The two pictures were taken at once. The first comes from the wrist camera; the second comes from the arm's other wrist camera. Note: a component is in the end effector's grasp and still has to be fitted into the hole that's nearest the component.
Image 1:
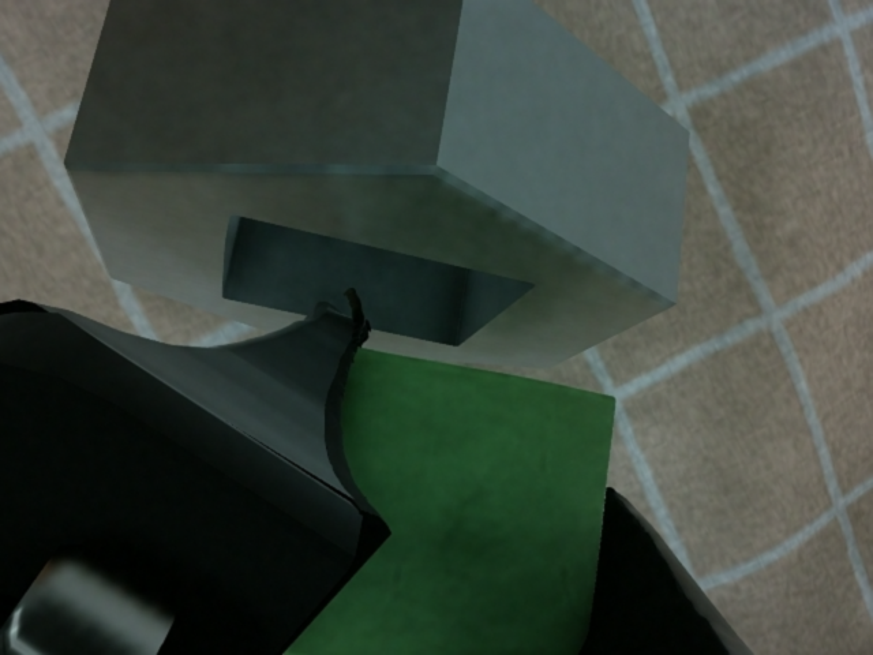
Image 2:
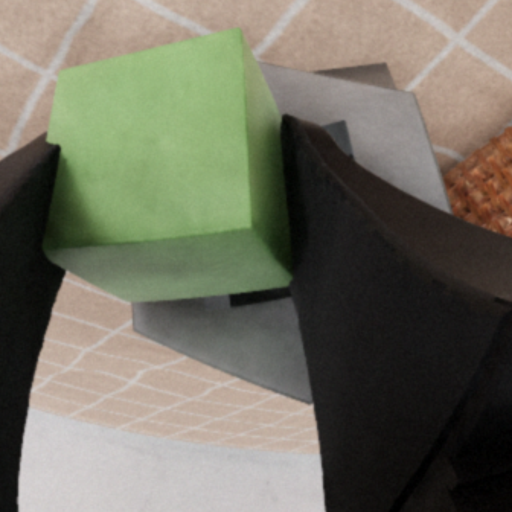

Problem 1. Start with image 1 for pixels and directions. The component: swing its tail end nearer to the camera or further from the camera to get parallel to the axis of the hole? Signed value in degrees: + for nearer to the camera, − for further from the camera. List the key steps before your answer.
If it were straight, the component would be seen about 78° from end-on
It's seen about 82° from end-on
Its tail end leans 82 - 78 = 4° further from the camera, so its leading end points nearer to the camera
So: 4
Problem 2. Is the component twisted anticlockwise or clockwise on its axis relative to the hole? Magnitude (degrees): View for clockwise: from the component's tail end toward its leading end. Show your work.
Across its leading end, its midline runs from (312, 351) to (559, 399)
Matched to the hole, that would run from (311, 352) to (562, 398)
So it's rolled about 3° clockwise
So: Clockwise, 3°
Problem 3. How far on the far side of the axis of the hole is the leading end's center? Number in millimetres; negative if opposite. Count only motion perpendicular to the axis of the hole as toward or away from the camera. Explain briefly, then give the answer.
Image 1: leading end at (440, 376), hole at (361, 291)
Image 2: leading end at (210, 216), hole at (279, 215)
Let g be the gap along the axis, d the offset away from image 1's camera, and s the offset to the right in image 1
s ≈ 12.2 mm
In image 1 it looks 9.1 mm out along the axis: 0.96 g + 0.29 d - 0.02 s = 9.1
In image 2 it looks 7.8 mm out along the axis: 0.33 g + 0.91 d + 0.25 s = 7.8
Solving: g = 9.2 mm, d = 1.9 mm
So: 1.9
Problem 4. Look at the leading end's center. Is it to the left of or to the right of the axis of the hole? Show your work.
Leading end at (440, 376), hole at (361, 291)
Gap along the axis ≈ 9.2 mm
Pushed straight in, it lands at (450, 310)
Its miss has a component of 90.8 px to the right
Scale that way ≈ 7.46 px/mm
Offset = 90.8 / 7.46 = 12.2 mm
So: Right
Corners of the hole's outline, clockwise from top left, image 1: (225, 212), (538, 284), (457, 347), (221, 298)
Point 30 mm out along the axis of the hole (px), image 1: (320, 520)
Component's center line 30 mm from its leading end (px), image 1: (405, 609)
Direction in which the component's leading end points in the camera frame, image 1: [0.15, -0.97, 0.19]
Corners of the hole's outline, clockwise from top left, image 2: (189, 157), (345, 119), (383, 276), (205, 311)
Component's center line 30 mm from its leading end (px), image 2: (146, 148)
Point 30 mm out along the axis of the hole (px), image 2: (242, 165)
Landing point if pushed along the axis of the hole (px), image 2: (223, 227)
